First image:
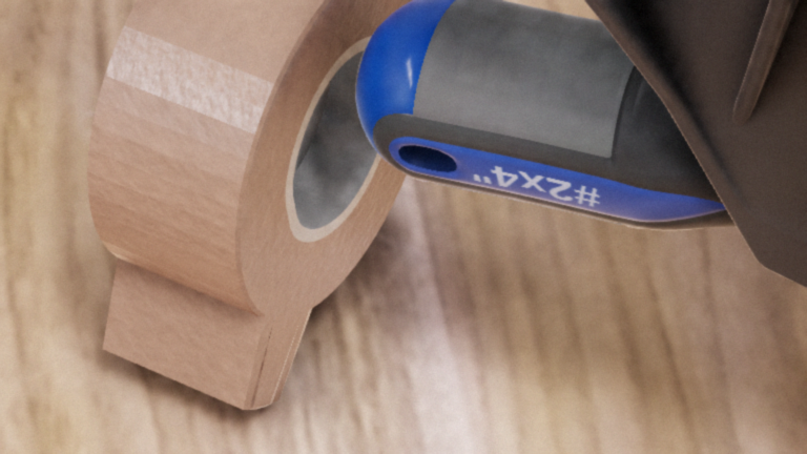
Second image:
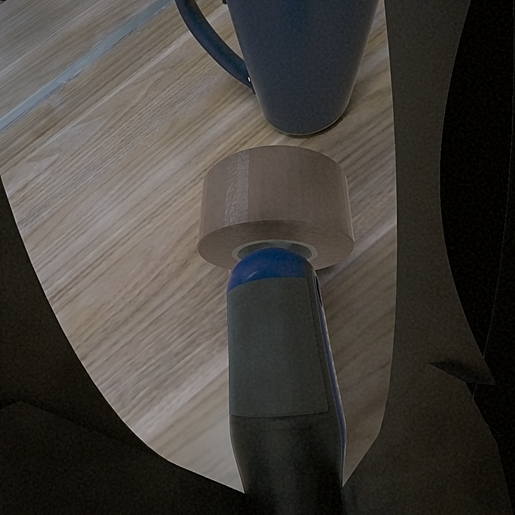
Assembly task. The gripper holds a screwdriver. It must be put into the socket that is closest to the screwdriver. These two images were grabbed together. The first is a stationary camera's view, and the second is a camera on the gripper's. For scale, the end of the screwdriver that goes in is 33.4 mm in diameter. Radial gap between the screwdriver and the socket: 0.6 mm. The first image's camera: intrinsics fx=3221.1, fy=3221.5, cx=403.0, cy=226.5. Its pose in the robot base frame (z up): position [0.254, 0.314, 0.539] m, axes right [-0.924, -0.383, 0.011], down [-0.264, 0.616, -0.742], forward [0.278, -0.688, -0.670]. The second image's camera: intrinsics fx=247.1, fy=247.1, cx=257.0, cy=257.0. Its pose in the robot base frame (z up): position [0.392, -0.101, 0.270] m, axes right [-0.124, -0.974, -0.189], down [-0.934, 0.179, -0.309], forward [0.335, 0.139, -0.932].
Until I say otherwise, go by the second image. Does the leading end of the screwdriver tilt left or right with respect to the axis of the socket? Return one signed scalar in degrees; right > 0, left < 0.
-5

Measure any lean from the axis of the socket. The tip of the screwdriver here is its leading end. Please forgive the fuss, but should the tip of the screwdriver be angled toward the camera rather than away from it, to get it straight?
Yes

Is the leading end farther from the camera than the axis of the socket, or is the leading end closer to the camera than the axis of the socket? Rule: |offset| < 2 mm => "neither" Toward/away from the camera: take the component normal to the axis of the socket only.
closer
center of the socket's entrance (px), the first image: (343, 139)
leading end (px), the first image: (369, 71)
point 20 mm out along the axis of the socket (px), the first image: (439, 176)
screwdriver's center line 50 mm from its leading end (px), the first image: (633, 126)
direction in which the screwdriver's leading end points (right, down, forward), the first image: [-0.91, -0.21, 0.36]
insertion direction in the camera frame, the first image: [-0.86, -0.34, 0.37]
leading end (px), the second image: (269, 253)
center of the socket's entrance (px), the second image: (274, 255)
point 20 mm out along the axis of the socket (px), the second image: (274, 298)
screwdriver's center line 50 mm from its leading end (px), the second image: (284, 399)
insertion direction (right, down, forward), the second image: [0.01, -0.95, 0.31]
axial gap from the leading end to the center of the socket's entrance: 5.3 mm
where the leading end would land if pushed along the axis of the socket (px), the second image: (268, 241)
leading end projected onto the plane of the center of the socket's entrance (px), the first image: (343, 61)

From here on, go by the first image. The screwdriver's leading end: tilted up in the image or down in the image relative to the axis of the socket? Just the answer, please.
down

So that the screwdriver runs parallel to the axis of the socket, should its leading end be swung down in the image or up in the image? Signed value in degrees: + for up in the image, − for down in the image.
8
